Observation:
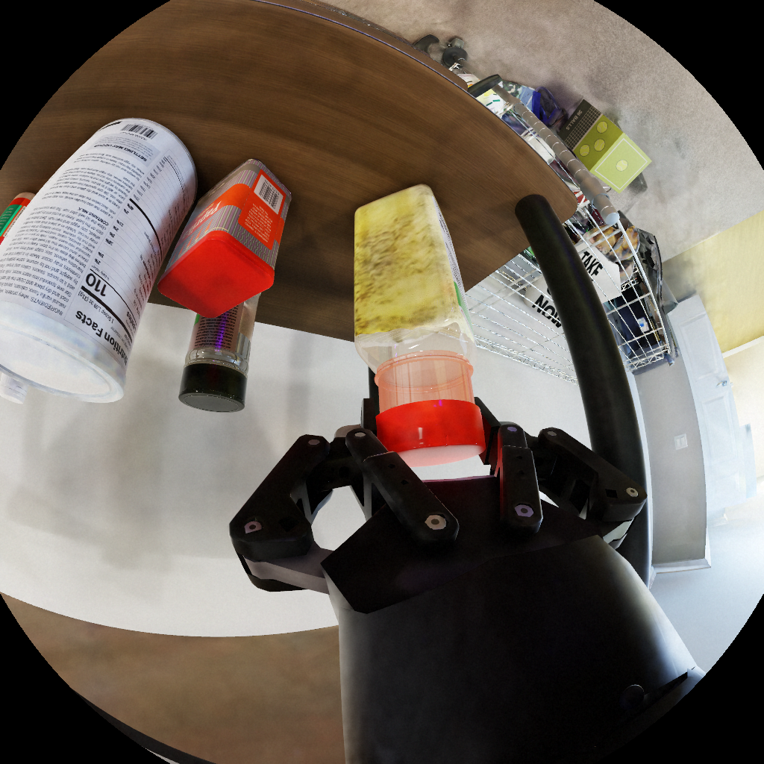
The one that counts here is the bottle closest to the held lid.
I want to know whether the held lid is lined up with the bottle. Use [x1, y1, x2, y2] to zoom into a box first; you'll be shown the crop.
[320, 300, 520, 500]
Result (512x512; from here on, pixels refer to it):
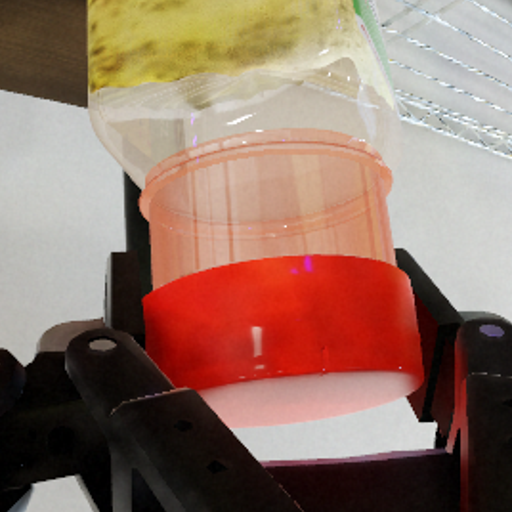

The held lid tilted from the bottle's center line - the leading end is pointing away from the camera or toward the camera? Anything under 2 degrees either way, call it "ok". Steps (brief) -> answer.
If it were straight, the held lid would be seen about 78° from end-on
It's seen about 73° from end-on
Its tail end leans 78 - 73 = 5° toward the camera, so its leading end points away from the camera
Answer: away

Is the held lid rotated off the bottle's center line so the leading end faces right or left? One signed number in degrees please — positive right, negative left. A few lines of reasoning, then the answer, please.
Leading end at (272, 305)
20 mm back along its center line: (283, 404)
If it were straight, that would be at (281, 406)
The difference has a component of 2.4 px right
At about 5.21 px/mm, that's 2.4 / 5.21 = 0.5 mm
Its tail end leans asin(0.5 / 20) = 1° that way, so its leading end points left
Answer: -1

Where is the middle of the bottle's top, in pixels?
(267, 202)

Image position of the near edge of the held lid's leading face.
(267, 256)

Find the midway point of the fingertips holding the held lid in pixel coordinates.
(257, 286)

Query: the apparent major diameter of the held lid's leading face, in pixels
278 px

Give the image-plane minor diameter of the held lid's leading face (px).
84 px

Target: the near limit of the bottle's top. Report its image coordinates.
(261, 150)

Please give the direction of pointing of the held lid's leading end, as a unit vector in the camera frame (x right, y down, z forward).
[-0.06, -0.90, 0.42]

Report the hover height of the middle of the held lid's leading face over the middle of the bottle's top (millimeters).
21.0 mm

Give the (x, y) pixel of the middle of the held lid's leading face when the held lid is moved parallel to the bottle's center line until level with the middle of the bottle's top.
(263, 206)

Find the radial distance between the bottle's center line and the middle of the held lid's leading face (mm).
2.3 mm
